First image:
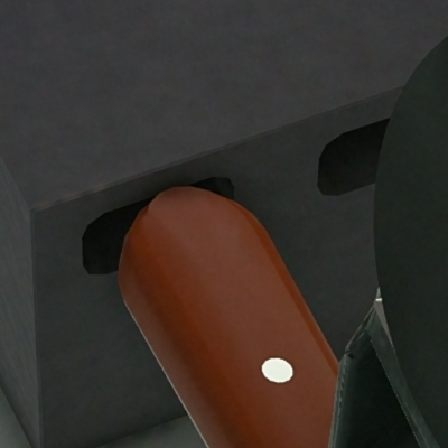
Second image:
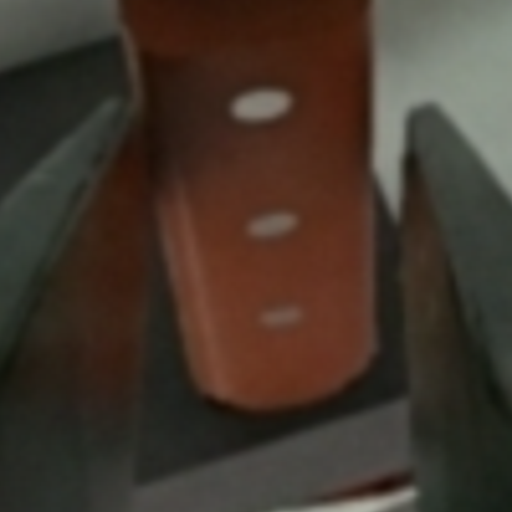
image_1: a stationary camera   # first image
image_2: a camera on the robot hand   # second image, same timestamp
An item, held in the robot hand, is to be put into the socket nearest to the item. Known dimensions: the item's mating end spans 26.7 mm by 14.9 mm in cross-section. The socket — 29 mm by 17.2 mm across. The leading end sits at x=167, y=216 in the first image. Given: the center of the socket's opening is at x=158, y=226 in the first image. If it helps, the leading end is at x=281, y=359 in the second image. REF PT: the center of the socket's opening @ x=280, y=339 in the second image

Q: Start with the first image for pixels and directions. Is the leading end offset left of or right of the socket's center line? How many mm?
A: 2.2 mm right
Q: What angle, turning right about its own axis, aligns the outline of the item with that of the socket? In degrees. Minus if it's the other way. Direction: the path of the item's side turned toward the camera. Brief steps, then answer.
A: Across its leading end, its midline runs from x=135, y=223 to x=198, y=208
Matched to the socket, that would run from x=135, y=226 to x=198, y=205
So it's rolled about 9° right
Answer: -9
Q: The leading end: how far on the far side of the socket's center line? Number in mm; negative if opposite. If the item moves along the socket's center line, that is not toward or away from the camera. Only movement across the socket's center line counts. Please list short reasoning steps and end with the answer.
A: The first image: leading end at x=167, y=216, socket at x=158, y=226
The second image: leading end at x=281, y=359, socket at x=280, y=339
Let g be the gap along the axis, d the offset away from the first image's camera, and s the offset to the right in the first image
s ≈ 2.2 mm
In the first image it looks -0.8 mm out along the axis: 0.81 g + 0.58 d = -0.8
In the second image it looks -3.2 mm out along the axis: 0.29 g + 0.81 d - 0.51 s = -3.2
Solving: g = 1.1 mm, d = -3.0 mm
Answer: -3.0
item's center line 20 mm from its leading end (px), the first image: x=213, y=299
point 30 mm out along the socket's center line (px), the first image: x=229, y=351
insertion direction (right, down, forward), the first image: [-0.42, -0.72, 0.56]
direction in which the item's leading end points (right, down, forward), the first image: [-0.41, -0.73, 0.55]
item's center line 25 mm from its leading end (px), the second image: x=275, y=306
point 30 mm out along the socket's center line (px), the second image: x=274, y=274
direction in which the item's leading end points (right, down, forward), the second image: [-0.02, 0.48, 0.88]
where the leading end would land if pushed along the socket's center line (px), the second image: x=281, y=361
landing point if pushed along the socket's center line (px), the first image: x=164, y=211
